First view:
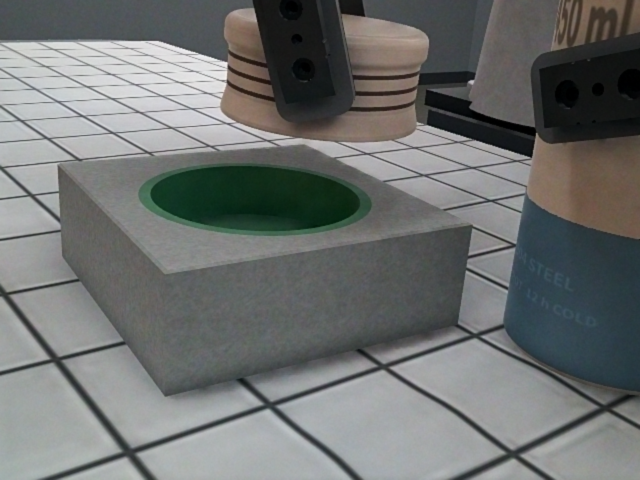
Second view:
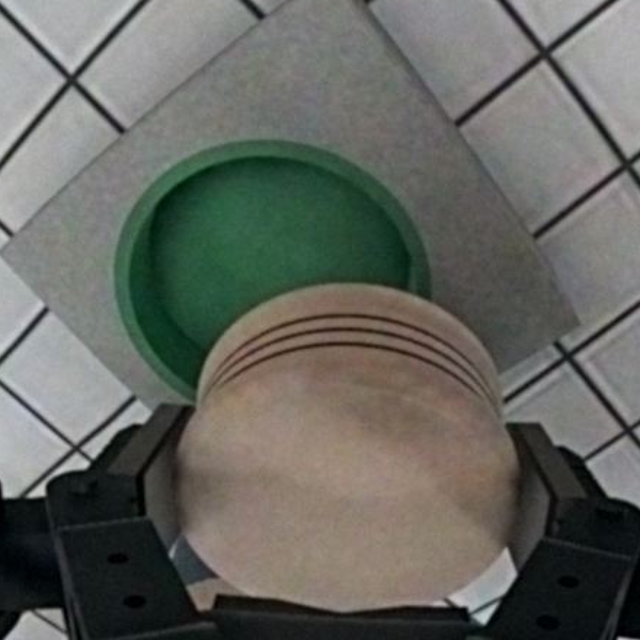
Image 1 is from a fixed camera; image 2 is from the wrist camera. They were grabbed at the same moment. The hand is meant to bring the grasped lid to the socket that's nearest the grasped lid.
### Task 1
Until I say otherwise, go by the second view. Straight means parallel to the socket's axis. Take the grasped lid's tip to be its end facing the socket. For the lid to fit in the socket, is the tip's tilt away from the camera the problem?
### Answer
No

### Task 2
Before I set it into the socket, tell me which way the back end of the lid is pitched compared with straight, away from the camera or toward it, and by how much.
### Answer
Away from the camera by 2.0°

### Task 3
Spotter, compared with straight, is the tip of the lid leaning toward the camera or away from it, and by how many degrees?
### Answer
Toward the camera, 2.0°

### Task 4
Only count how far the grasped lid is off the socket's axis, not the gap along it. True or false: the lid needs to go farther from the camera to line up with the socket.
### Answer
False

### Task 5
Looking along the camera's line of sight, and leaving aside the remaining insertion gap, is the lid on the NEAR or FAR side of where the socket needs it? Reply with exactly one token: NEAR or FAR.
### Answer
FAR

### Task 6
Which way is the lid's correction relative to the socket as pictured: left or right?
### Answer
Left
